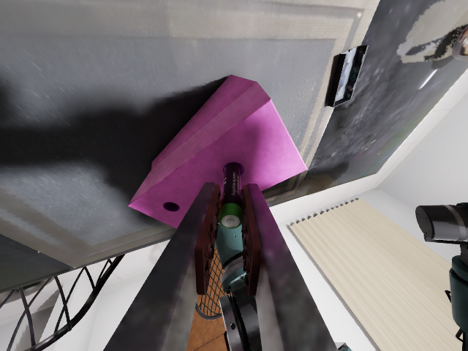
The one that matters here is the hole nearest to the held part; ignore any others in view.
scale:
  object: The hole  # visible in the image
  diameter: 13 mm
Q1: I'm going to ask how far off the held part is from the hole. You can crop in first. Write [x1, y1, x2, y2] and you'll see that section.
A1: [190, 130, 290, 230]
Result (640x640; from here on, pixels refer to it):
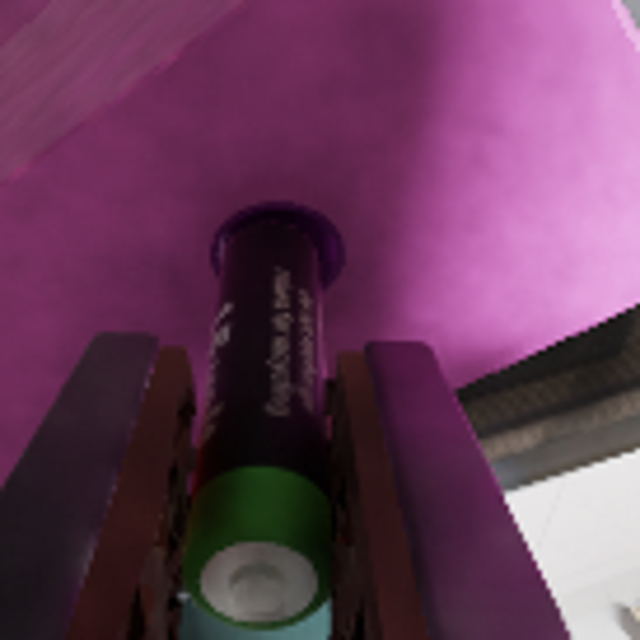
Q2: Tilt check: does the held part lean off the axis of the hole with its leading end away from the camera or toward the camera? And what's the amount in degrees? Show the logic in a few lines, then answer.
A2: If it were straight, the held part would be seen about 40° from end-on
It's seen about 29° from end-on
Its rear end leans 40 - 29 = 11° toward the camera, so its leading end points away from the camera
=> Away, 11°
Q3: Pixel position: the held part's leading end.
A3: (269, 261)
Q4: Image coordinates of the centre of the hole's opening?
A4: (277, 256)
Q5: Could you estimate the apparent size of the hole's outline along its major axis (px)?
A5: 118 px
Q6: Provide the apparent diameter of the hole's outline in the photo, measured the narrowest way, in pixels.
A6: 91 px
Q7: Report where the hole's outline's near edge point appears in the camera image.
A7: (277, 208)
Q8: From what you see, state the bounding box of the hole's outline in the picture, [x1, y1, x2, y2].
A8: [218, 208, 336, 299]
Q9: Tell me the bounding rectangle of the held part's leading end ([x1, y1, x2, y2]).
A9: [221, 218, 318, 302]
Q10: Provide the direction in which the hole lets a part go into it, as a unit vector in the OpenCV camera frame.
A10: [-0.01, -0.66, 0.75]
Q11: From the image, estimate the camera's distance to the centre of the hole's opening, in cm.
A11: 9.9 cm
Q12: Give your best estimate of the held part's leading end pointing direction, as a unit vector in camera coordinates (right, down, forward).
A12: [0.01, -0.51, 0.86]
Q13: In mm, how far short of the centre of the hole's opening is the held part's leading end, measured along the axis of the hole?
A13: 2.9 mm
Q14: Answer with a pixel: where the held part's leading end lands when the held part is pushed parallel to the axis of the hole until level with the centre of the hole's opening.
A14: (269, 244)
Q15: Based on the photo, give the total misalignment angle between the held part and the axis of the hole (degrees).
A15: 11°
